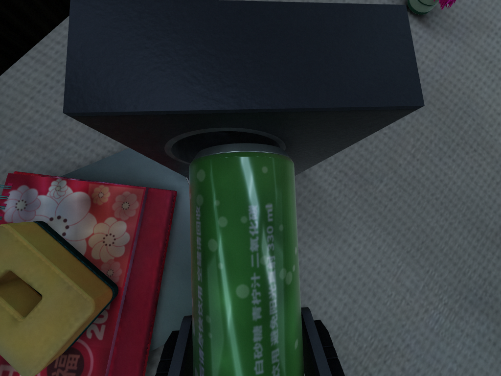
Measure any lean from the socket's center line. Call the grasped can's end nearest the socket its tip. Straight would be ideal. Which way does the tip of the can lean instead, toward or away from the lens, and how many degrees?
Toward the lens, 4°
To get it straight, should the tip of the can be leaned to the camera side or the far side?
Lean it 4° to the far side.
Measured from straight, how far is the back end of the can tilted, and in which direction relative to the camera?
4°, away from the camera
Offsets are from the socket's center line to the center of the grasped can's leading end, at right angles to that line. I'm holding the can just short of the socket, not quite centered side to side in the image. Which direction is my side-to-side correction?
Leftward.
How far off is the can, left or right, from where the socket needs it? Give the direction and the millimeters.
8 mm right
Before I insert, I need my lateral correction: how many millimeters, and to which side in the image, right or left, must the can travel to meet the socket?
8 mm, left
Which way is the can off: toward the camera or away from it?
Toward the camera, 4 mm.
